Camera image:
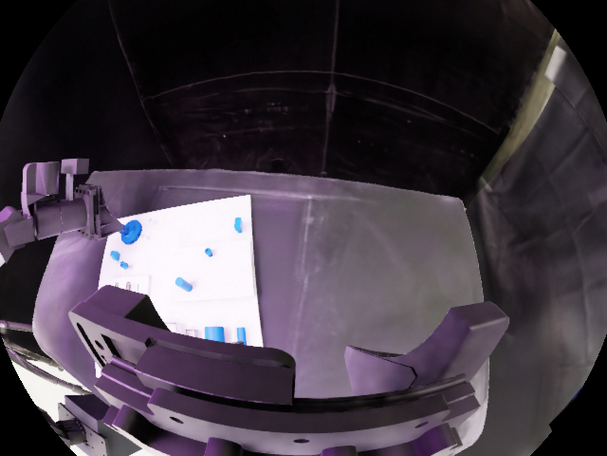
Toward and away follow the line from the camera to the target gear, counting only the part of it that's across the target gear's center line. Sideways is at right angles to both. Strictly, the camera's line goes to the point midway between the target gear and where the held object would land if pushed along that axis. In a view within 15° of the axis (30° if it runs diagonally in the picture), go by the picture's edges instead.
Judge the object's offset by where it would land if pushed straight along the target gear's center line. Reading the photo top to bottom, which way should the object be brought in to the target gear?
Toward the top
